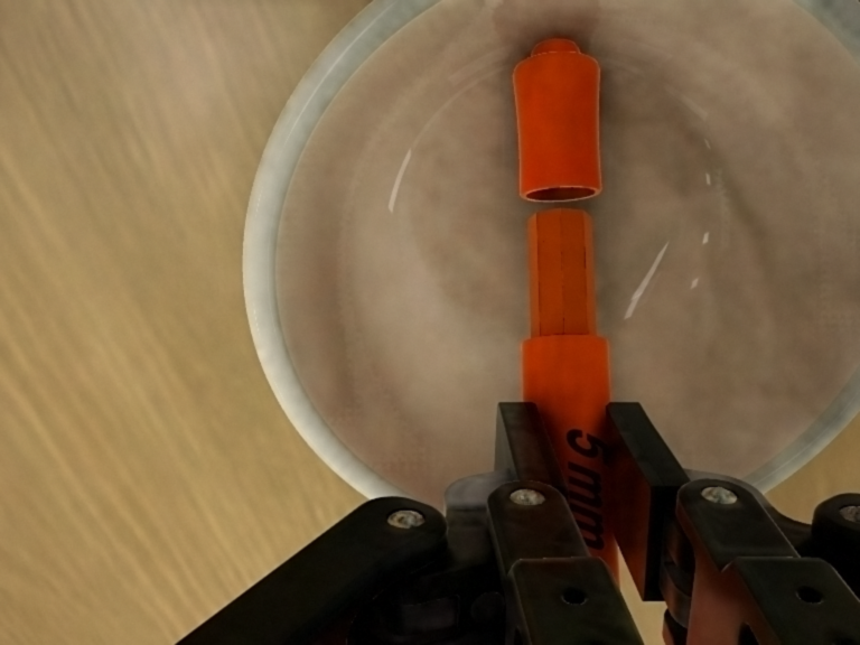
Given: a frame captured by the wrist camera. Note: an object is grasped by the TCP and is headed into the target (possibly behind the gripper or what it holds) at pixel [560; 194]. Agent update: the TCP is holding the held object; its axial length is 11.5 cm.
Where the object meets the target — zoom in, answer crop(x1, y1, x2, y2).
crop(430, 140, 700, 410)
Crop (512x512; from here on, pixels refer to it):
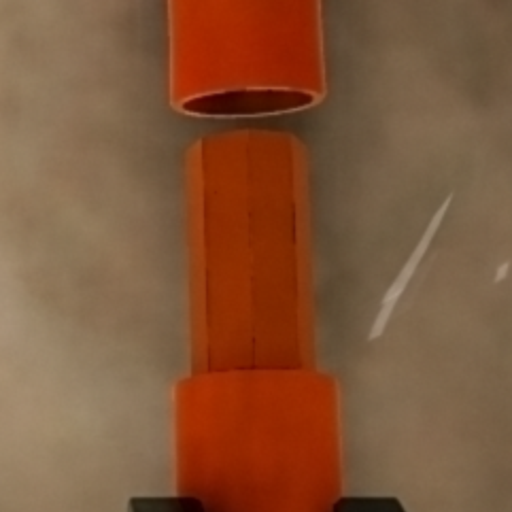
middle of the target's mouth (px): [247, 102]
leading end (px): [245, 149]
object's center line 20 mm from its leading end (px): [251, 322]
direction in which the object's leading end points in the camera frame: [0.00, -0.98, 0.22]
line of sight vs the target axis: 79°

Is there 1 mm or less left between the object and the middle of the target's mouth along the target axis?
no
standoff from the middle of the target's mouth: 5.7 mm
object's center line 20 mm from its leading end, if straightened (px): [252, 326]
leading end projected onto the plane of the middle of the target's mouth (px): [244, 99]

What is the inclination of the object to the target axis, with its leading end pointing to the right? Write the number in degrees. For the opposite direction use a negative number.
0

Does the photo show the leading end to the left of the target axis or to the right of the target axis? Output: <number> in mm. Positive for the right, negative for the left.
-0.4

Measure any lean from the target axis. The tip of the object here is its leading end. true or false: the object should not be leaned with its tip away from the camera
true

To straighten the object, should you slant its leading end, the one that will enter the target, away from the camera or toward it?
toward
